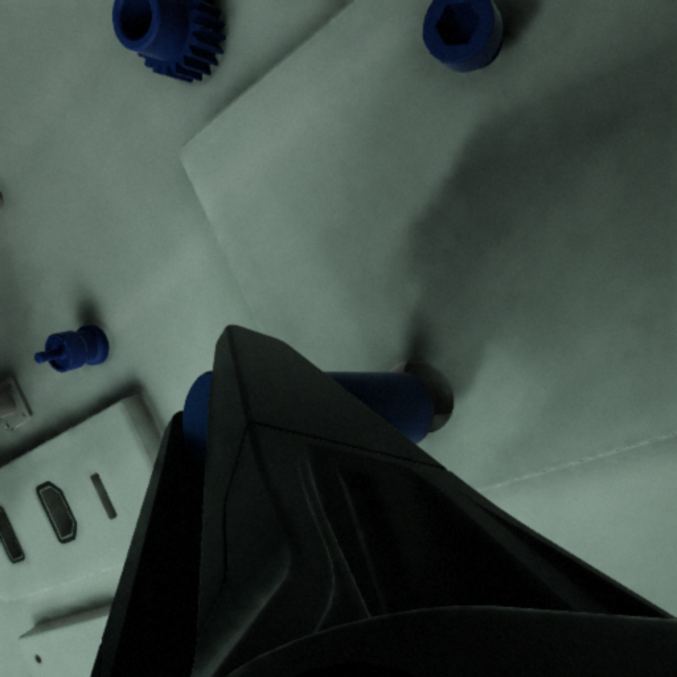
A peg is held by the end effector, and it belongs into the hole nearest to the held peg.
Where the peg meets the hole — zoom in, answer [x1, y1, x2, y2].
[350, 340, 500, 490]
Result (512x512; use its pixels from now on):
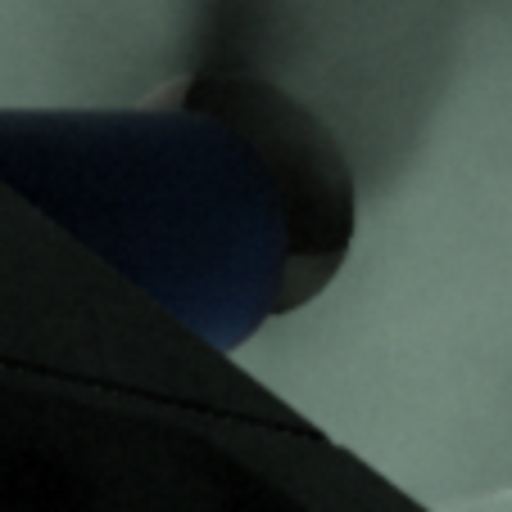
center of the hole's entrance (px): (227,196)
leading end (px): (184,235)
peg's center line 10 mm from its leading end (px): (82,242)
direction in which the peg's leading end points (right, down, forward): [0.68, 0.05, 0.73]
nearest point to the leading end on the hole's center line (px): (185,232)
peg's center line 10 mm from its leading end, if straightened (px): (124,286)
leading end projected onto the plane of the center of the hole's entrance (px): (227,199)
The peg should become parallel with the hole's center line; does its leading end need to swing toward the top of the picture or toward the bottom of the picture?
up
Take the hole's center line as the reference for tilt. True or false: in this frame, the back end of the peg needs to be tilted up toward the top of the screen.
False
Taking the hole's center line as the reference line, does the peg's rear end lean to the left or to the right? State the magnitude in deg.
left, 17°
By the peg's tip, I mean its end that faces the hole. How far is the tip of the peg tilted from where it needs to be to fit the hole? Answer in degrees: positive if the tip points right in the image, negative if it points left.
+17°
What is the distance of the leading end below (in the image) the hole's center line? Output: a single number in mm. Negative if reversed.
0
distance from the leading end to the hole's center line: 0 mm
